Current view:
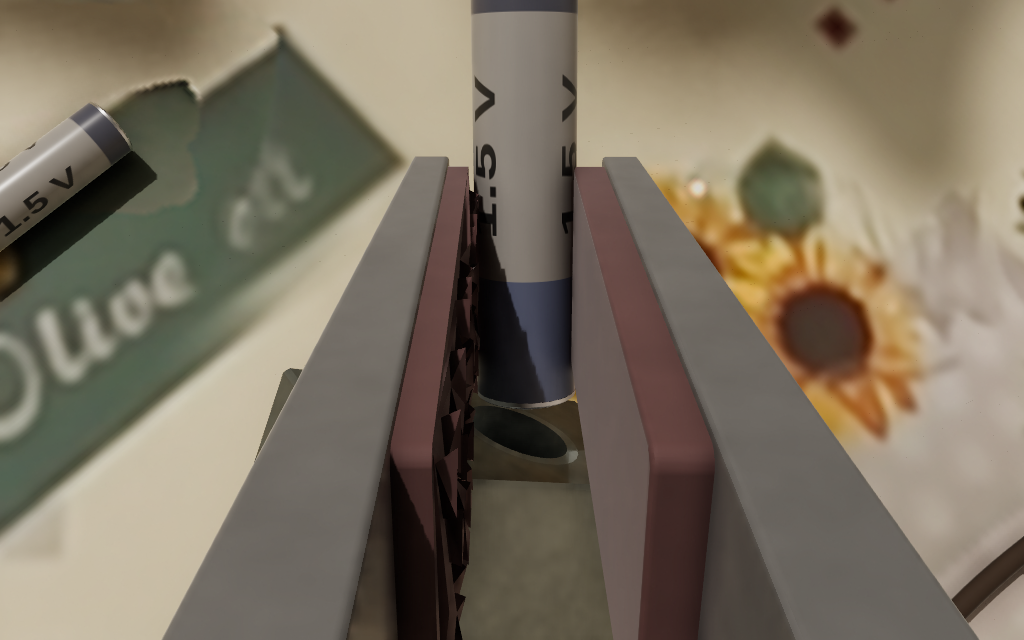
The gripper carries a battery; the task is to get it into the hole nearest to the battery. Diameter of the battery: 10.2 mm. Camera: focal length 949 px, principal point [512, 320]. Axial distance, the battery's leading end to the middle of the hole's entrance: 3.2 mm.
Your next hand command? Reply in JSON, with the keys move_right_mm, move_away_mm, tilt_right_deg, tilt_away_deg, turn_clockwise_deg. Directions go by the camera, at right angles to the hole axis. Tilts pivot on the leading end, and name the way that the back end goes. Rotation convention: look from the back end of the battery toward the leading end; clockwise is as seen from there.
{"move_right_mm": 0.2, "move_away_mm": 0.4, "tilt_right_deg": 21, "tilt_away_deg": 2, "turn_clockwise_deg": 0}
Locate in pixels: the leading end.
[526, 404]
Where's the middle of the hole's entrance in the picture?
[517, 430]
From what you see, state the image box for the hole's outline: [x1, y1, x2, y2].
[467, 405, 566, 458]
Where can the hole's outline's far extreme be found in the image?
[524, 414]
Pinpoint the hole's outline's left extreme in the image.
[468, 411]
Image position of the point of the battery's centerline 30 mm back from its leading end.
[524, 113]
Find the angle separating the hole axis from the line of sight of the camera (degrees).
70°
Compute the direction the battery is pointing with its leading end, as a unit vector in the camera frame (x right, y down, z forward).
[0.01, 0.97, 0.24]
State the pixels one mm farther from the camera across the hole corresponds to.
3.3
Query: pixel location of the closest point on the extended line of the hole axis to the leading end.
[528, 404]
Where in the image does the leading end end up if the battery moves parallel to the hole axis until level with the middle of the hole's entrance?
[515, 431]
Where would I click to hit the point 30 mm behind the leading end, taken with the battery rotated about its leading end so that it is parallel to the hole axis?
[634, 132]
